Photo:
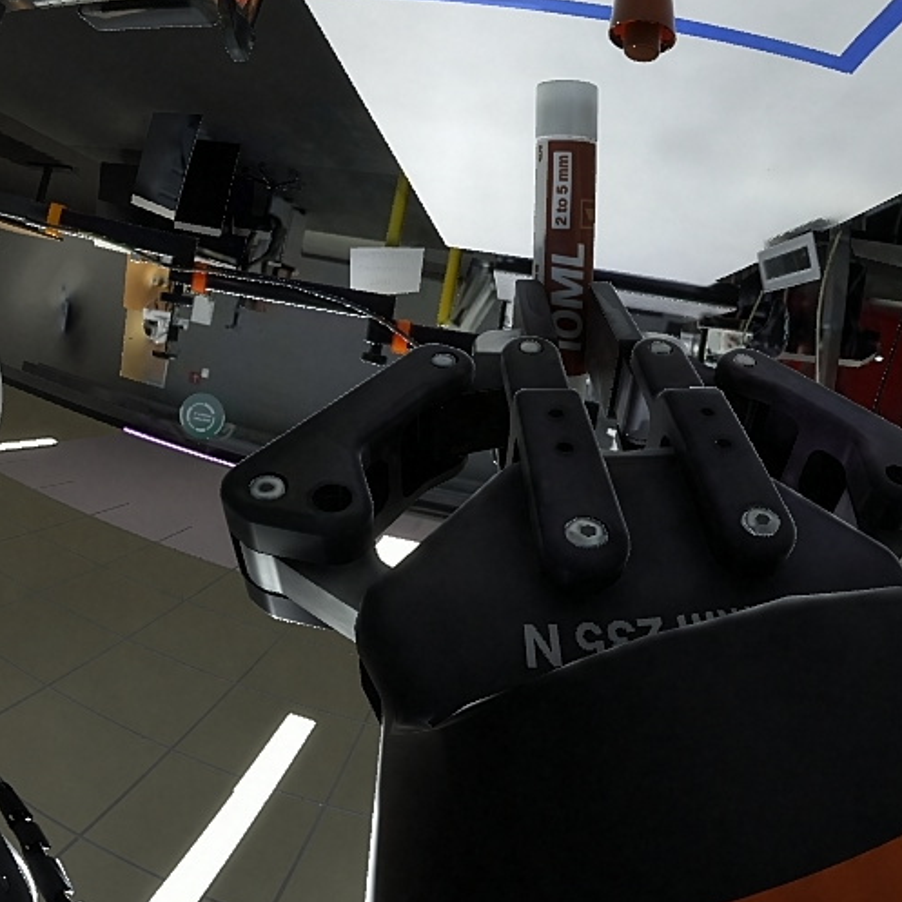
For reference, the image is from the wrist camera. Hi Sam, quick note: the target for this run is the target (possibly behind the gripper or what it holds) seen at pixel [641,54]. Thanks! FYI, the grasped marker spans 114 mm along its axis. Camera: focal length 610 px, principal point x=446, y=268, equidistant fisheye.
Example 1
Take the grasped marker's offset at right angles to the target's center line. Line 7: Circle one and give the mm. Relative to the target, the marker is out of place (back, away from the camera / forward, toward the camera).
Back, away from the camera, 11 mm

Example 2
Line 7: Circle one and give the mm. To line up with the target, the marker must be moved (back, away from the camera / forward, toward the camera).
Forward, toward the camera, 11 mm

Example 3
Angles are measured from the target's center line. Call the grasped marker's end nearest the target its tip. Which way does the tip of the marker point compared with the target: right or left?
Left

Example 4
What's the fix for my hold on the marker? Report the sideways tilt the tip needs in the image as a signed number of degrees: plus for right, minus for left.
5°

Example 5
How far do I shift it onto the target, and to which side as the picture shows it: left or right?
20 mm to the right

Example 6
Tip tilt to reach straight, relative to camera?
13° away from the camera.
